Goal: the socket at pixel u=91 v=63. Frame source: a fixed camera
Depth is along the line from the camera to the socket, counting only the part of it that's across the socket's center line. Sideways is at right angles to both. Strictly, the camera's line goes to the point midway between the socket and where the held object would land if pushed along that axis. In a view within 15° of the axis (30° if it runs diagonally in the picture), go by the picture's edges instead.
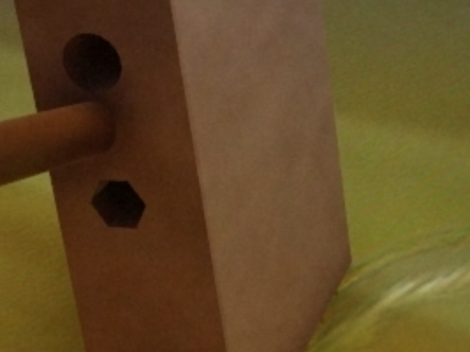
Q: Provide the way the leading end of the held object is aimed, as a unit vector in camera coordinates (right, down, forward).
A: [0.42, -0.09, 0.90]
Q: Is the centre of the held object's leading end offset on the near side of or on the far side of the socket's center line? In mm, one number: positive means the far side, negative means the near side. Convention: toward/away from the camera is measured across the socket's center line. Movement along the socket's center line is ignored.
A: +5.4
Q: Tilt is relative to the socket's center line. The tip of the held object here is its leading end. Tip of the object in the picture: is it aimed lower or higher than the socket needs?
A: lower
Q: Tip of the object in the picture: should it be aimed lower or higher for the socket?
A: higher
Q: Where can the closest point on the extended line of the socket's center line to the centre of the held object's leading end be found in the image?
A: (86, 68)
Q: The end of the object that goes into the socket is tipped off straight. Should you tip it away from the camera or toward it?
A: toward
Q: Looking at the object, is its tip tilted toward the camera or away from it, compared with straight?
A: away
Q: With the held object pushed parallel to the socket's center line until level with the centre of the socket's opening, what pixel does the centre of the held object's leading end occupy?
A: (99, 123)
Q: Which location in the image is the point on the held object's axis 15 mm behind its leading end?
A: (44, 141)
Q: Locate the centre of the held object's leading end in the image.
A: (93, 128)
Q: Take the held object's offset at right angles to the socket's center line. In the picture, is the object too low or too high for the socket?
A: It's too low in the picture.
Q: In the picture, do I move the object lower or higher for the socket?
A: Move it higher in the picture.
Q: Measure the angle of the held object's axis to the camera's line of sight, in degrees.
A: 22
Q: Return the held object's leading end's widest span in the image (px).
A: 54
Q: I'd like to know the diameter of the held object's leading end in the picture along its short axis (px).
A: 50
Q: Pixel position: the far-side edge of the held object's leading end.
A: (74, 145)
